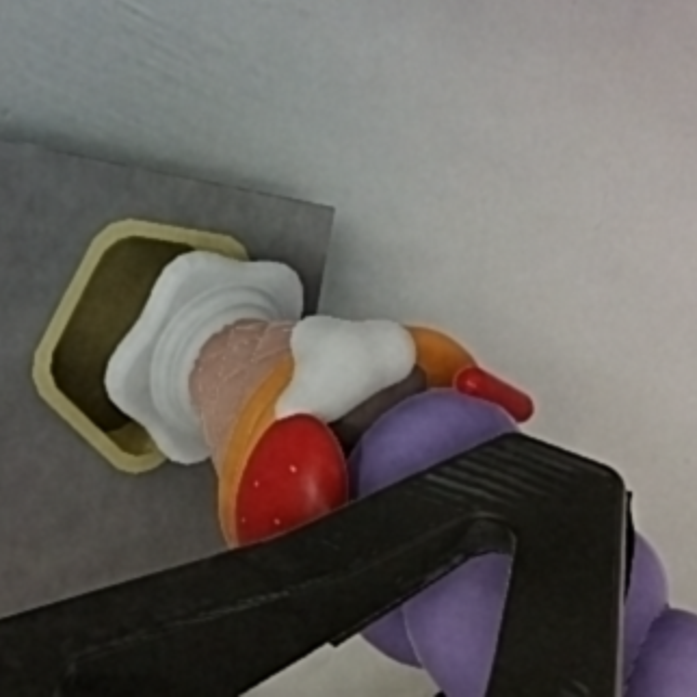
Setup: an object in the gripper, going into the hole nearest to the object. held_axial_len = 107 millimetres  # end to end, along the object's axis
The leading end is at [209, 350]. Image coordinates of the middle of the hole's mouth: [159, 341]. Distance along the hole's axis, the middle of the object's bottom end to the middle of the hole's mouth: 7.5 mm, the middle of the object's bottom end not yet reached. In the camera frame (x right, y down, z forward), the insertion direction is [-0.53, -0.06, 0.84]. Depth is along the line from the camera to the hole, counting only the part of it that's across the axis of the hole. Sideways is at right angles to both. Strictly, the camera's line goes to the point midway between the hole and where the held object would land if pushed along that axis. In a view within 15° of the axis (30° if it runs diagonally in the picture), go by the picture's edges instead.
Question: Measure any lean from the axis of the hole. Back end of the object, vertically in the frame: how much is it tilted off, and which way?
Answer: 9°, down

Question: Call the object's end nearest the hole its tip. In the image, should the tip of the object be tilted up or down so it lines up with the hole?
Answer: down

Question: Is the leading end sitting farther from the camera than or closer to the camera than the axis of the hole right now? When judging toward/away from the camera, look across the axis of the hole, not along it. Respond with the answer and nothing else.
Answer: farther

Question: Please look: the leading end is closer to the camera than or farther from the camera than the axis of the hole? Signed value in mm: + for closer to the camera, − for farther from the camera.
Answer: -6.4
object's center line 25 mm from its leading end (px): [287, 408]
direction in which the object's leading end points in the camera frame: [-0.51, -0.22, 0.83]
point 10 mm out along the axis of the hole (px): [186, 353]
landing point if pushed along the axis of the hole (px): [188, 342]
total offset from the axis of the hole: 6.7 mm
